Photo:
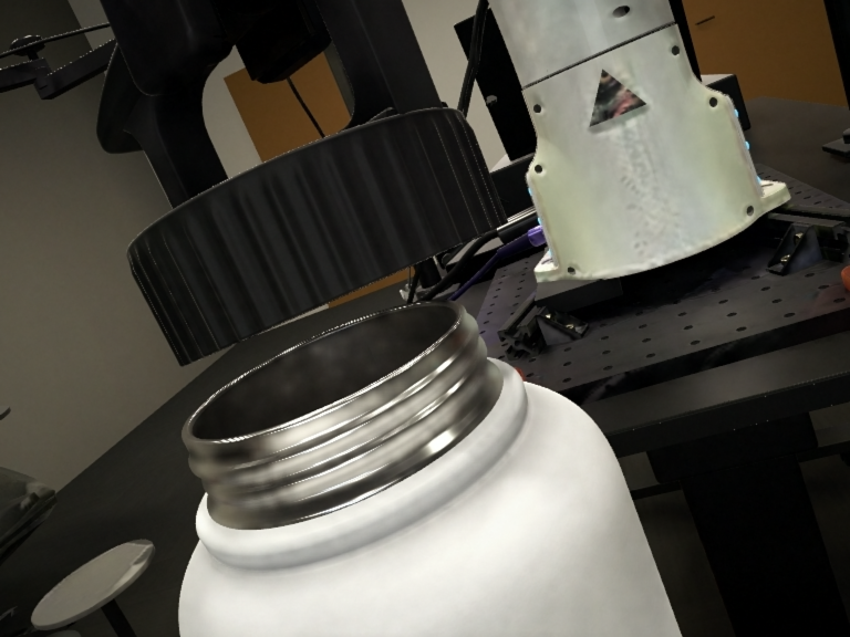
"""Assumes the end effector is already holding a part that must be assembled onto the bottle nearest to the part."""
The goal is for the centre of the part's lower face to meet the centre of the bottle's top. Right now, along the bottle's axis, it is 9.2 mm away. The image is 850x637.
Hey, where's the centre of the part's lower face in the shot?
(348, 293)

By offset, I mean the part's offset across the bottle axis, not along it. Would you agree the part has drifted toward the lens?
No

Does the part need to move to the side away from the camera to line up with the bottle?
No

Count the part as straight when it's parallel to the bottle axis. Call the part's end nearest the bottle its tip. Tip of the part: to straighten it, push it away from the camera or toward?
Away

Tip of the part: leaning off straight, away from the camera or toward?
Toward

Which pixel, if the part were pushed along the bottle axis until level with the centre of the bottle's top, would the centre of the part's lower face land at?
(366, 335)

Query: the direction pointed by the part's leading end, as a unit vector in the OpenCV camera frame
[0.40, 0.91, 0.08]

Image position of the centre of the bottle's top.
(323, 361)

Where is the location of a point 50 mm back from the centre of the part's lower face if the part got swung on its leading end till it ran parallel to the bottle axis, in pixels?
(237, 41)
